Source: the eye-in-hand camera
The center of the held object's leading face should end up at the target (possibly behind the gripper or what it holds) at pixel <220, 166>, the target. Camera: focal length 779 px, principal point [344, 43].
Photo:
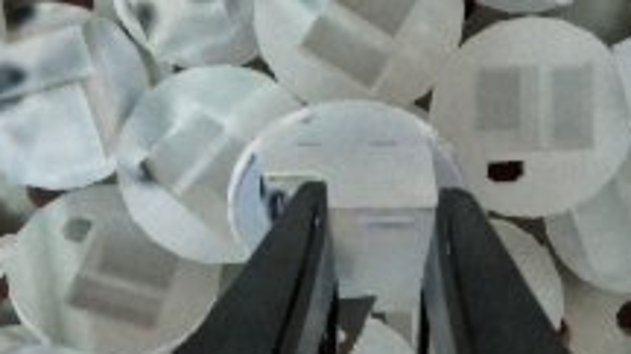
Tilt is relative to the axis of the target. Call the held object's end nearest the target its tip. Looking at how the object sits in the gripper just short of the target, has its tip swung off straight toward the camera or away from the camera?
Its tip has swung 16° toward the camera.

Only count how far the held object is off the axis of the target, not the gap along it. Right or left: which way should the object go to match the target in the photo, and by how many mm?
Left, 19.9 mm

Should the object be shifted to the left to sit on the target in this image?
Yes

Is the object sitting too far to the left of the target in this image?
No

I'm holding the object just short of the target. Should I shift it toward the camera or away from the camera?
I should shift it away from the camera.
